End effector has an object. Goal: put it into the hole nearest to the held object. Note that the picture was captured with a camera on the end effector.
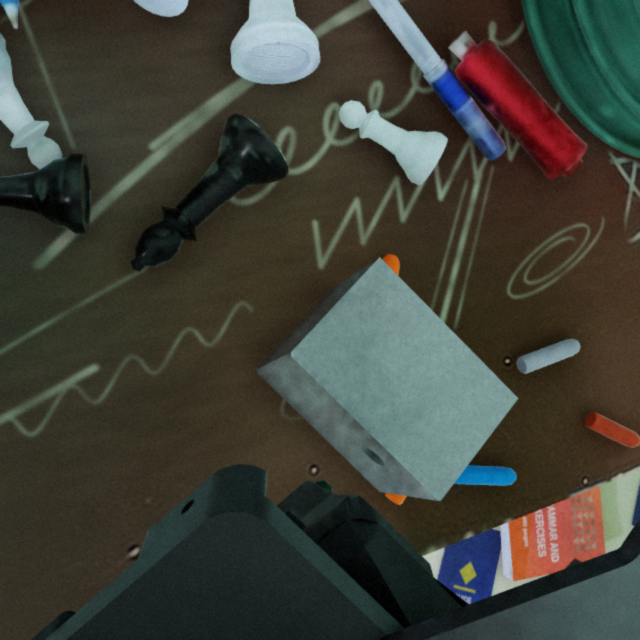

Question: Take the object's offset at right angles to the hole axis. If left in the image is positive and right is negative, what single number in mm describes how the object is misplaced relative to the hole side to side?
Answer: +4.8 mm
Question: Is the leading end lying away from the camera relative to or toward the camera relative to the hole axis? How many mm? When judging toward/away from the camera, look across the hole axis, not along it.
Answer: 4.3 mm toward
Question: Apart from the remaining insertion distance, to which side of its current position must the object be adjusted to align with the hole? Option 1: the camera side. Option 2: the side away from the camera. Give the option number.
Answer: 2
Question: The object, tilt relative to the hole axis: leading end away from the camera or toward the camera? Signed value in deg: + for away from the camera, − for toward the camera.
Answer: -5
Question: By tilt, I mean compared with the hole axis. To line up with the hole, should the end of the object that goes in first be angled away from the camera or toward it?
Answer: away
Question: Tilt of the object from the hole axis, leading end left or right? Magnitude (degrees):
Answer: 2° right
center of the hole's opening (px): (373, 456)
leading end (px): (327, 484)
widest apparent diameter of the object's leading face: 21 px
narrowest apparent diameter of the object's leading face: 2 px
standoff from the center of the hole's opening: 15.7 mm
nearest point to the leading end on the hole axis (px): (339, 497)
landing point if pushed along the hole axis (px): (362, 442)
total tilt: 6°
